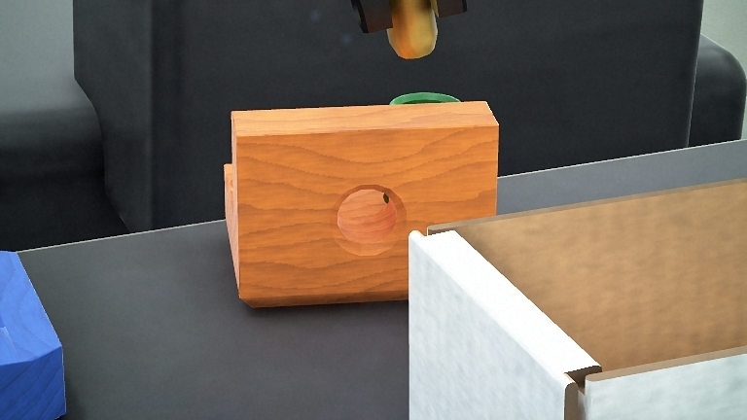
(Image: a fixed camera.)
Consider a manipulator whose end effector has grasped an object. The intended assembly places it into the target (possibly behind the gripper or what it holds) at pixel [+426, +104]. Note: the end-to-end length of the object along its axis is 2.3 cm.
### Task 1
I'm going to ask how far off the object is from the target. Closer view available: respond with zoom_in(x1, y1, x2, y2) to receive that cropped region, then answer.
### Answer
zoom_in(320, 0, 510, 190)
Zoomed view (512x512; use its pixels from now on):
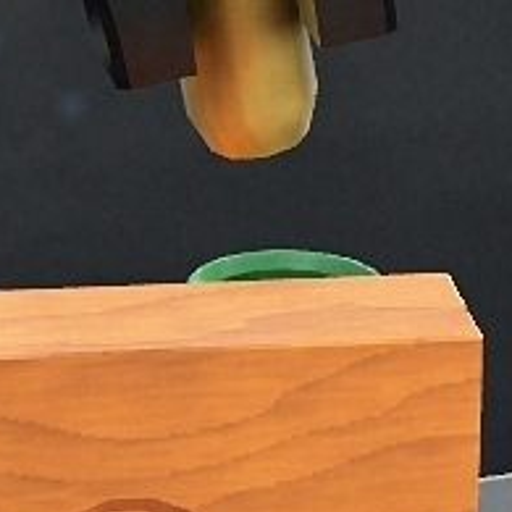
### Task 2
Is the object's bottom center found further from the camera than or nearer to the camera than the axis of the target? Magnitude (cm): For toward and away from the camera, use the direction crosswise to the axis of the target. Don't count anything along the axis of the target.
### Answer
further, 0.38 cm
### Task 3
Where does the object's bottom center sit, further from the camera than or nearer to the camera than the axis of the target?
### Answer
further
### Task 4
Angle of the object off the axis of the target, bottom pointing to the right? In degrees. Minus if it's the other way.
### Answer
11
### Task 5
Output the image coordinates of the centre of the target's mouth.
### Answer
[287, 283]
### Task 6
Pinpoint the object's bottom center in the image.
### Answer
[260, 142]
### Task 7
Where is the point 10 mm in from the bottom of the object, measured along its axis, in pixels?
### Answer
[240, 37]
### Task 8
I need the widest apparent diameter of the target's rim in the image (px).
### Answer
171 px
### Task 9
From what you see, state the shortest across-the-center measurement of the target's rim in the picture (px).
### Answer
58 px
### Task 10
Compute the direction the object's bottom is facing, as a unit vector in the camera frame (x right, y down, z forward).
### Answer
[0.18, 0.90, 0.40]
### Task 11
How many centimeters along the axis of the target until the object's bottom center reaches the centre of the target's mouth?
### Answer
1.19 cm
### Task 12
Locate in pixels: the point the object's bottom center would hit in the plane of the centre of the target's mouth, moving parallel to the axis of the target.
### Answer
[258, 268]
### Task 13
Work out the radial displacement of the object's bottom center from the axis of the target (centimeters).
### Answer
0.46 cm
